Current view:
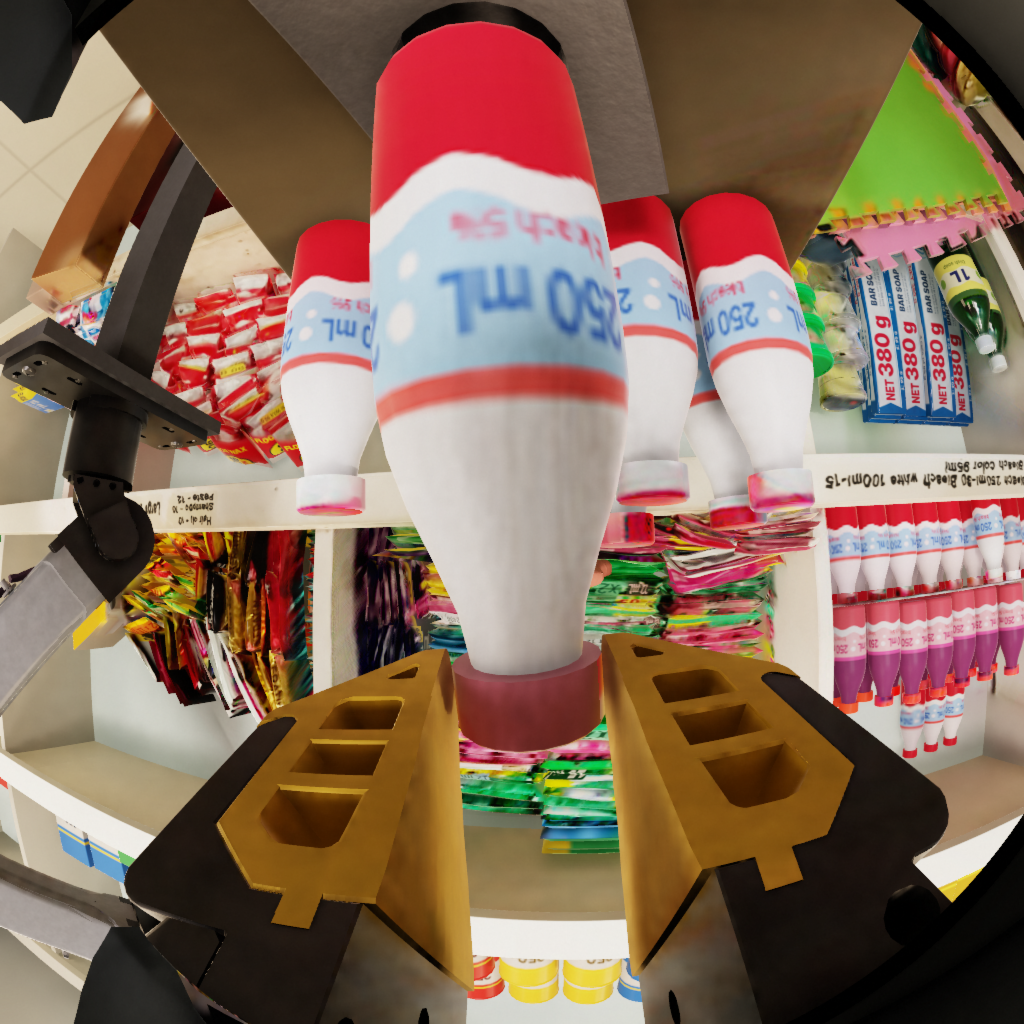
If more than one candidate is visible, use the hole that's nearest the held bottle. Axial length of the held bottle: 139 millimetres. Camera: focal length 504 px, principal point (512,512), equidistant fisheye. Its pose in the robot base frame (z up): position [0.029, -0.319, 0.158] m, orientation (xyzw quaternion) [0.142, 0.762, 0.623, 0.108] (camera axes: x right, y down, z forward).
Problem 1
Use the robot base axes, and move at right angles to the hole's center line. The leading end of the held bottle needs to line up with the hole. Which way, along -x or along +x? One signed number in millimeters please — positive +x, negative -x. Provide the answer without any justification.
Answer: 0.9

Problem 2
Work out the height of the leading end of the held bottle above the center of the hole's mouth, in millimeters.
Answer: 12.7

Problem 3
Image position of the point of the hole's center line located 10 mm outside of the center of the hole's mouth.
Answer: (477,95)

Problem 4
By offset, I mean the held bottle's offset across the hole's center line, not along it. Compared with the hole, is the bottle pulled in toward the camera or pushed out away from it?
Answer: Pulled in

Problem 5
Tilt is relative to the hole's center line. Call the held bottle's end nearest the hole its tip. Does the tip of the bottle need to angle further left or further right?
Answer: Further right

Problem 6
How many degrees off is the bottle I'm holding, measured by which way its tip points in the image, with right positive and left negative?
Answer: -6°

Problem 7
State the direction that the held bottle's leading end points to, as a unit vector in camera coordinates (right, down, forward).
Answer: [-0.09, -1.00, 0.01]

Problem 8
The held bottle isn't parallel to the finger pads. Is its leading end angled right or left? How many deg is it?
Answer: 0°

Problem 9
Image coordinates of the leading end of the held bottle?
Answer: (474,88)

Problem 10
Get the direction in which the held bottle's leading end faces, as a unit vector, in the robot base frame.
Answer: [0.01, -0.21, -0.98]

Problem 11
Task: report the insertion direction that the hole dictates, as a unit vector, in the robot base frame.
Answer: [0.00, 0.00, -1.00]

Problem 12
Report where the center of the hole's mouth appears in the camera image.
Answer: (478,78)

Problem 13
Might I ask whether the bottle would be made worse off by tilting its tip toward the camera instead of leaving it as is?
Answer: Yes

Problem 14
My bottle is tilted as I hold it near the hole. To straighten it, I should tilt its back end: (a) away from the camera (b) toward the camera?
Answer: b

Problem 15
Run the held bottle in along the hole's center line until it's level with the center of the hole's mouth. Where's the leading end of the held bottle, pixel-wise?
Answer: (476,66)

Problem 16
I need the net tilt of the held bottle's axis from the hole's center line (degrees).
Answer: 12
